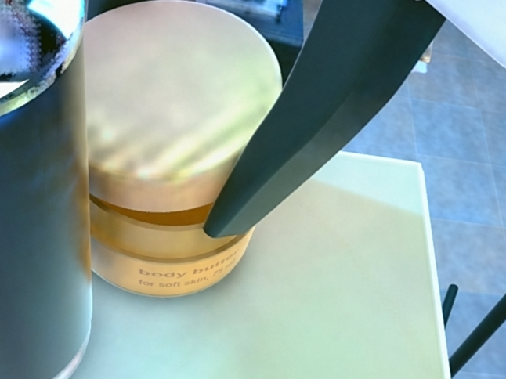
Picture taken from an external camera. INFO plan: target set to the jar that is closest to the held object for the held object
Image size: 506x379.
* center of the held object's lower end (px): (168, 119)
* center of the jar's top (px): (169, 150)
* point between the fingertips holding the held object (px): (153, 150)
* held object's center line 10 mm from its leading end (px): (164, 97)
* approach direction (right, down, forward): [-0.21, 0.54, 0.81]
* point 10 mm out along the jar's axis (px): (171, 129)
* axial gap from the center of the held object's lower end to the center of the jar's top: 11.7 mm
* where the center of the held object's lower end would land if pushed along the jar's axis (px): (165, 143)
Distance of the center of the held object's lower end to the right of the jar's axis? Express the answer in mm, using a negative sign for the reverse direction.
-1.2
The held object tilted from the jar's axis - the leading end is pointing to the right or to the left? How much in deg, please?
11° right
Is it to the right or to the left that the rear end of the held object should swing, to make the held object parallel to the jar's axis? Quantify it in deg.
11° right
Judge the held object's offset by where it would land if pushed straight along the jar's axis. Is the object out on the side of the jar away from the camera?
Yes
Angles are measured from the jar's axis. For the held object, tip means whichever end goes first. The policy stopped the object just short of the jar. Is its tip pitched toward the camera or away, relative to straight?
Its tip is pitched away from the camera.
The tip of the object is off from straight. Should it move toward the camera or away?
toward
